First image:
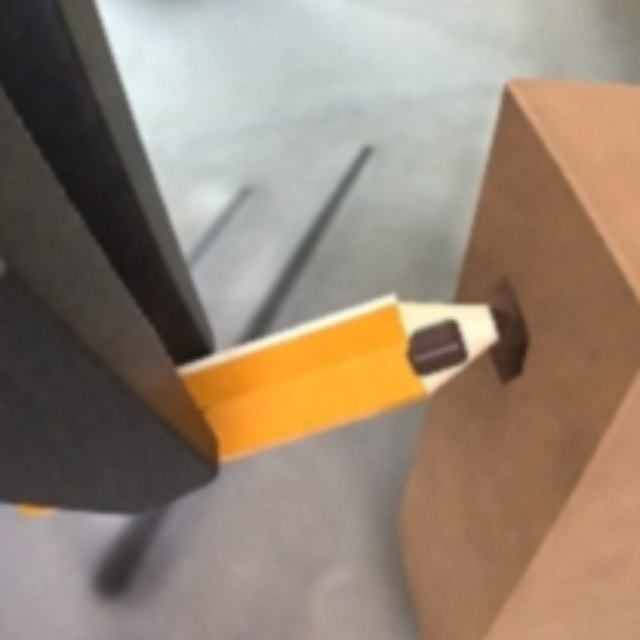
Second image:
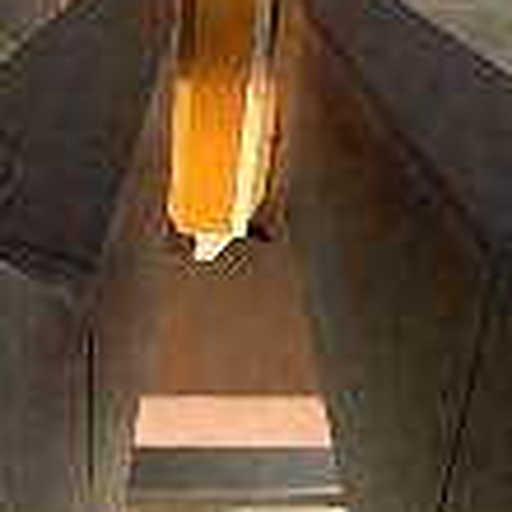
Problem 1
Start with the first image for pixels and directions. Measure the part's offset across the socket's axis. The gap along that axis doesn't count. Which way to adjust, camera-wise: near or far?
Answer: Far.
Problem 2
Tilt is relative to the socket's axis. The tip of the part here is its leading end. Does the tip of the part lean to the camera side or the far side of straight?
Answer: It leans to the camera side, by 18°.
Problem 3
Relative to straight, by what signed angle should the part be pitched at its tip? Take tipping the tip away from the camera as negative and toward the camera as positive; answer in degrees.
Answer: -18°
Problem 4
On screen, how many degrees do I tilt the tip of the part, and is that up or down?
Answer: 15°, down
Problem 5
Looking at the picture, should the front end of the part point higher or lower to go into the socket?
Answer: lower
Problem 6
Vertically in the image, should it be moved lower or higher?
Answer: Lower
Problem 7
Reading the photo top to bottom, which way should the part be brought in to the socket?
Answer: Toward the bottom
